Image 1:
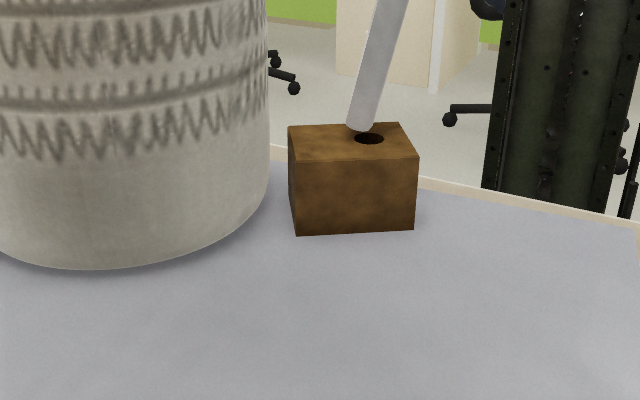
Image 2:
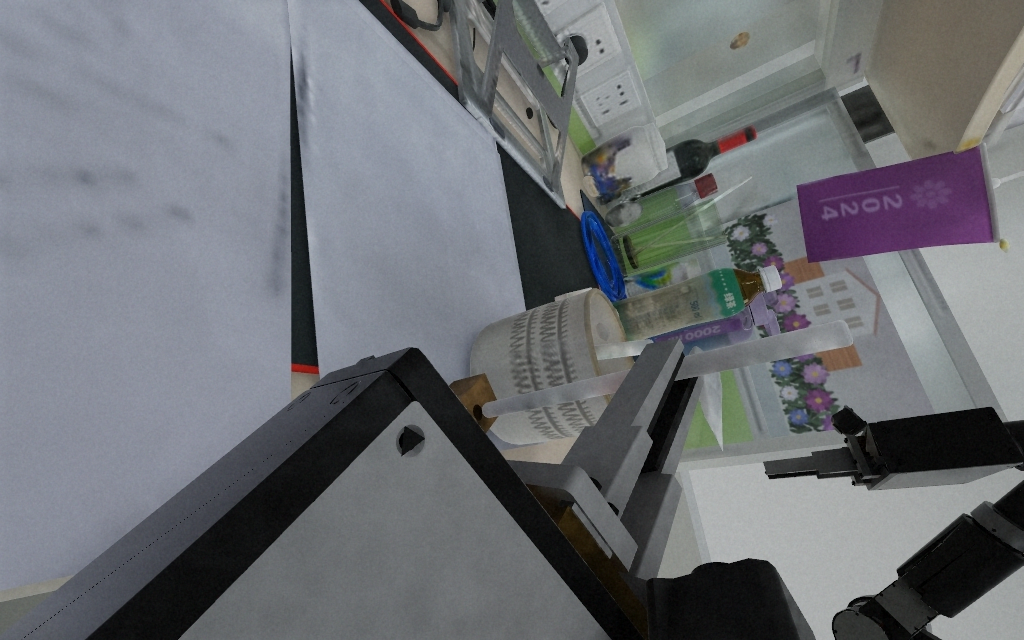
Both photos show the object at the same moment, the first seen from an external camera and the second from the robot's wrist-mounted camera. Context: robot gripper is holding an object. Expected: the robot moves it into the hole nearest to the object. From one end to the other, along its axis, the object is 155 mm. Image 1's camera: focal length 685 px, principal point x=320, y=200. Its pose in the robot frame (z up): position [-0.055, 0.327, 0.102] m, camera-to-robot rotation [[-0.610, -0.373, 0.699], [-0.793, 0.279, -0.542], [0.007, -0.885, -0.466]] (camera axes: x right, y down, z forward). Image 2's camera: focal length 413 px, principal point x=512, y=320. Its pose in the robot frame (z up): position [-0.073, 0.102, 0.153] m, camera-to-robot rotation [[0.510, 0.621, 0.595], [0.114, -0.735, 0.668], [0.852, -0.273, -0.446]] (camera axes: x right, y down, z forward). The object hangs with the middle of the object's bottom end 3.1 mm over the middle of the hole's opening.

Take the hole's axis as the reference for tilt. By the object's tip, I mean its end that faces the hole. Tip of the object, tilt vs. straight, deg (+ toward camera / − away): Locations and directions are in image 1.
-3°
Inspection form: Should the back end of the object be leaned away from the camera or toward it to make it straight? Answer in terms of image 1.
The back end should be leaned 3° away from the camera.
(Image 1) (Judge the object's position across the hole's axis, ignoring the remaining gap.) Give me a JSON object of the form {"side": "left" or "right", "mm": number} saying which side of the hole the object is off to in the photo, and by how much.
{"side": "left", "mm": 3.4}
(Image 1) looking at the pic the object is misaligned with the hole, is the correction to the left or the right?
to the right
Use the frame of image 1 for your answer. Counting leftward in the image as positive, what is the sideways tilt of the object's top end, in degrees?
-13°
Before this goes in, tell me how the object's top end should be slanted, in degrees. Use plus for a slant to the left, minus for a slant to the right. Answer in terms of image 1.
+13°
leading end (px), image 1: x=357, y=126
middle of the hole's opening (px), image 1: x=369, y=138
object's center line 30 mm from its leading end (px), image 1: x=386, y=22
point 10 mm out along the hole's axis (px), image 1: x=370, y=104
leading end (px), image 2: x=486, y=410
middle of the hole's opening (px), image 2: x=477, y=412
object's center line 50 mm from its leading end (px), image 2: x=562, y=394
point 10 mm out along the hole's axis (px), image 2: x=493, y=409
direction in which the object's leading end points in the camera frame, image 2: [-0.72, 0.29, 0.63]
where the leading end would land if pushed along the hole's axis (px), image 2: x=481, y=411
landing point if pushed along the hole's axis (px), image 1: x=356, y=137
